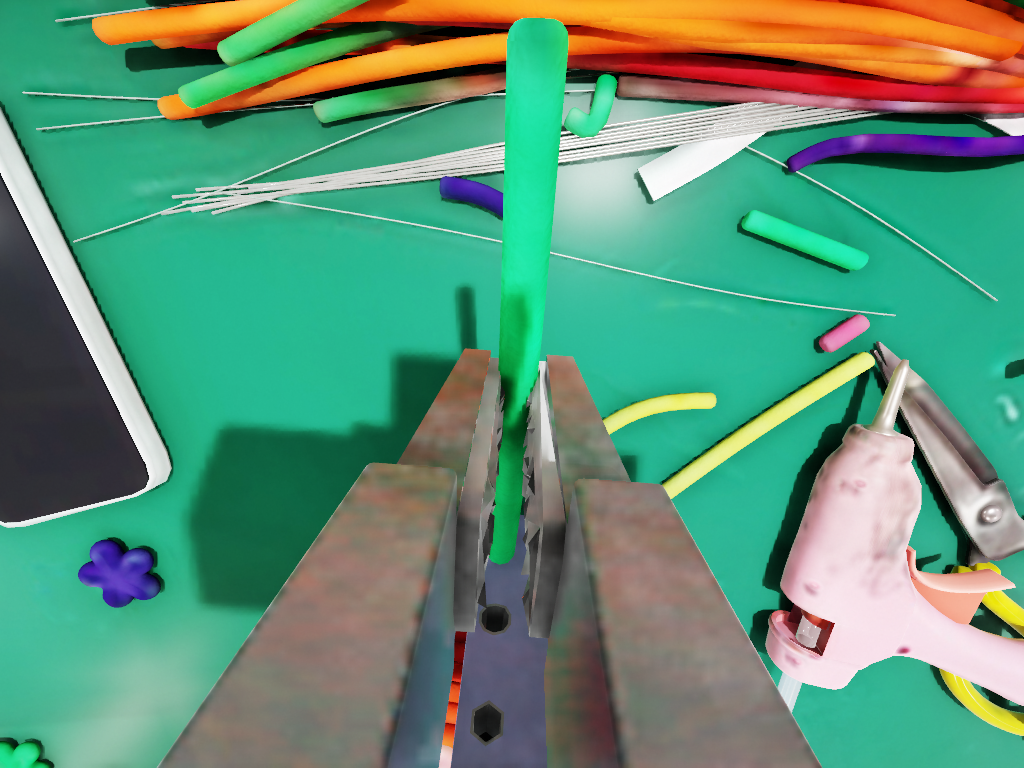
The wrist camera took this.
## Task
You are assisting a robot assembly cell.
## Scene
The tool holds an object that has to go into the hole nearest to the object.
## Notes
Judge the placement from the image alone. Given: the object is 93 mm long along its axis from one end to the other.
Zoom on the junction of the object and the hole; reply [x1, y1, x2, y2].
[340, 430, 600, 690]
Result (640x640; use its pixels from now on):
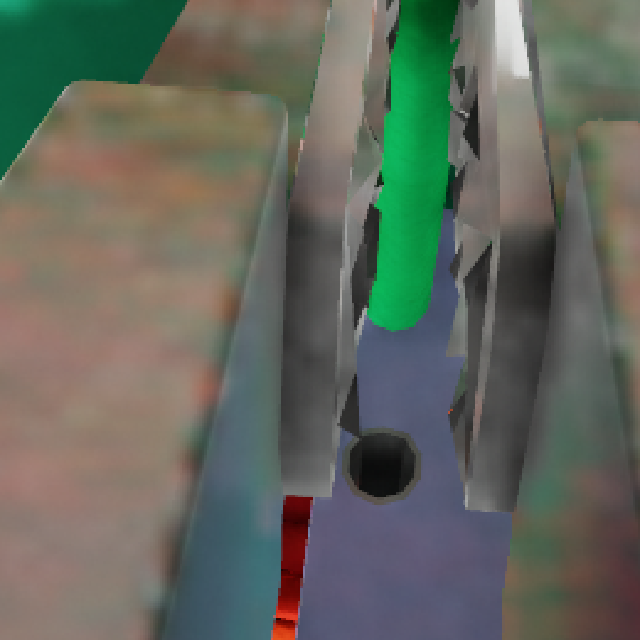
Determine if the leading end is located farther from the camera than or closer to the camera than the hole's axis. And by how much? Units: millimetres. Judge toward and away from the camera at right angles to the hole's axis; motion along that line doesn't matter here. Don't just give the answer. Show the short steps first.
Leading end at [394, 306], hole at [381, 463]
Gap along the axis ≈ 34.5 mm
Pushed straight in, it lands at [378, 483]
Its miss has a component of 20.1 px closer to the camera
Scale that way ≈ 9.3 px/mm
Offset = 20.1 / 9.3 = 2.2 mm
So: Closer, 2.2 mm
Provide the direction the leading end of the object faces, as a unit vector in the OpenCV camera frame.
[-0.06, 0.80, 0.59]
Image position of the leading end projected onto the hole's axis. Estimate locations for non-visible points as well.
[398, 285]
